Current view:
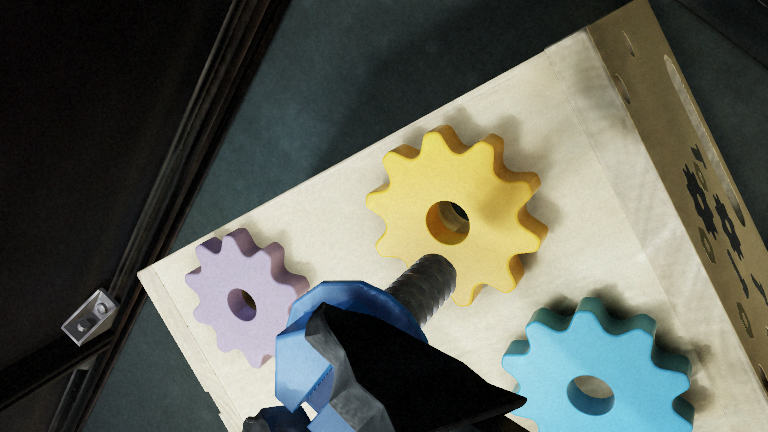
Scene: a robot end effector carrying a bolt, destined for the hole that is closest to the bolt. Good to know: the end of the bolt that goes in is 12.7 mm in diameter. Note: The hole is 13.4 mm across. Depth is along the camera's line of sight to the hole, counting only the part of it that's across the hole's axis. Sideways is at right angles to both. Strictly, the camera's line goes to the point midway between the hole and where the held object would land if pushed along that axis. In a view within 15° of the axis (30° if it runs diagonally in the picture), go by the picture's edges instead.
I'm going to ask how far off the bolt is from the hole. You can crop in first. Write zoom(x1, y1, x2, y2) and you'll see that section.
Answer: zoom(310, 150, 540, 380)
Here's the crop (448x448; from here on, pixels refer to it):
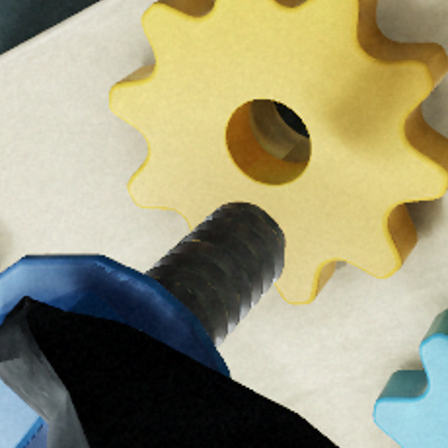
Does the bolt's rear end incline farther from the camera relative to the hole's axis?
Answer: No
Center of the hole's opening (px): (267, 142)
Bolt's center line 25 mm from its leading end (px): (173, 310)
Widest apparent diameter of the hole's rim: 91 px
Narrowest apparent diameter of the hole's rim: 78 px
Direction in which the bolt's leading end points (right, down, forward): [0.43, -0.29, 0.86]
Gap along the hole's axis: 17.8 mm
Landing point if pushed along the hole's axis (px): (294, 187)
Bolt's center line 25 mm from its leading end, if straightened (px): (169, 319)
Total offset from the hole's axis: 7.9 mm
